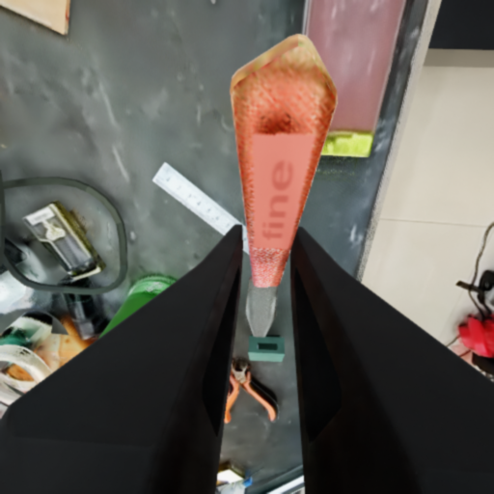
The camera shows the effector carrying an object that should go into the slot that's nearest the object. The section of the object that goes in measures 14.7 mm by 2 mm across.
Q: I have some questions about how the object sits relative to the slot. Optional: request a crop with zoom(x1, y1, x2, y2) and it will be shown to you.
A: zoom(220, 280, 320, 380)
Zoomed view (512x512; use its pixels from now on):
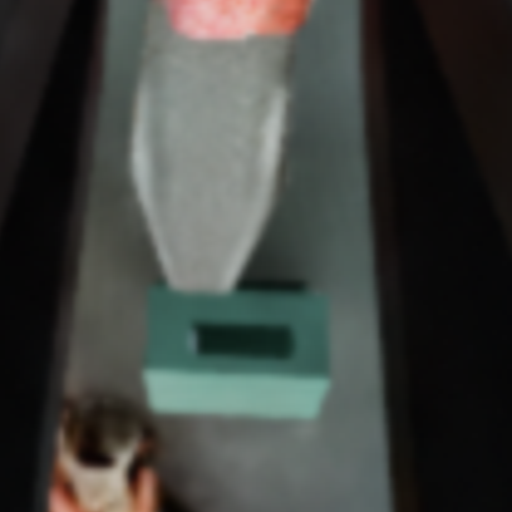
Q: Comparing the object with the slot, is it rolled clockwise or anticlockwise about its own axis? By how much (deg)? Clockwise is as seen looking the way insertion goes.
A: 0°
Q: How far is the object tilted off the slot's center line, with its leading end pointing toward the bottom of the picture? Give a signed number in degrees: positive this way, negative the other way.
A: +1
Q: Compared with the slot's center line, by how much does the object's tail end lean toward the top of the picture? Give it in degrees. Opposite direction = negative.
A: +1
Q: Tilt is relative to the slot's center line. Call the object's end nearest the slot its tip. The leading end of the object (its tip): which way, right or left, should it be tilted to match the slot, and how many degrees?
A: Right, 2°
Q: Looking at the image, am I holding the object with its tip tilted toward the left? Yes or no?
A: Yes
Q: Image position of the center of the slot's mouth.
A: [241, 340]
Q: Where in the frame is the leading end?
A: [200, 286]
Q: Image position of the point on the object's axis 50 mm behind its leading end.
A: [211, 171]
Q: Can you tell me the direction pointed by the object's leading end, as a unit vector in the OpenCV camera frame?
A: [0.01, 0.55, 0.83]
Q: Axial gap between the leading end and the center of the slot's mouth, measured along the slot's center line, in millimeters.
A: Hard to tell from nearly end-on: about 18 to 44 mm. A look from the side would help.
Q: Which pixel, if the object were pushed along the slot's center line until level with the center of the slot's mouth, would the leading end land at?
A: [200, 345]
